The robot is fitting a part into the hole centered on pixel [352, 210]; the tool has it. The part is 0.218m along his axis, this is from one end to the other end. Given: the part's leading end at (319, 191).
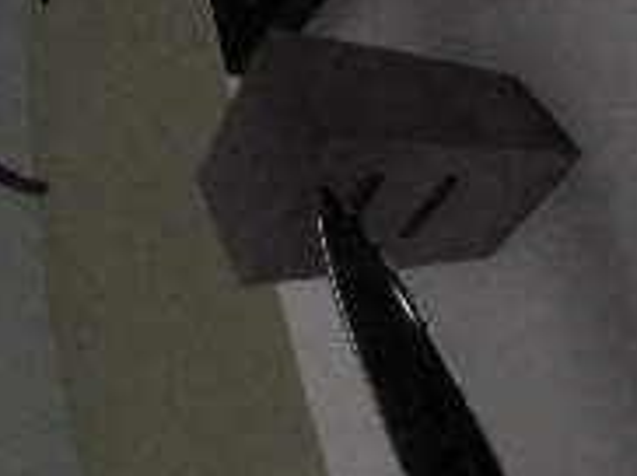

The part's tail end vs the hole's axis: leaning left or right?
Left
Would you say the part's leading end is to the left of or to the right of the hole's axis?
Left
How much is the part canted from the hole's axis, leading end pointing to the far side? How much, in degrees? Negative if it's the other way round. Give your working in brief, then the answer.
If it were straight, the part would be seen about 57° from end-on
It's seen about 53° from end-on
Its tail end leans 57 - 53 = 4° to the near side, so its leading end points to the far side
=> 4
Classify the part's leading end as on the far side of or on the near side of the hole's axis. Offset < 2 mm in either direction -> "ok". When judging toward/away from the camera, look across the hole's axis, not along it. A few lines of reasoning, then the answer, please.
Leading end at (319, 191), hole at (352, 210)
Gap along the axis ≈ 5.2 mm
Pushed straight in, it lands at (307, 169)
Its miss has a component of 57.1 px to the near side
Scale that way ≈ 2.84 px/mm
Offset = 57.1 / 2.84 = 20.1 mm
=> Near side
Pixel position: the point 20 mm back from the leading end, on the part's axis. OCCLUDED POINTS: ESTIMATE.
(364, 286)
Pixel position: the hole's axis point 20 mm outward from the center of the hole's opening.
(398, 290)
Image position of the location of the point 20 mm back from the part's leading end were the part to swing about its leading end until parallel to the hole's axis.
(371, 286)
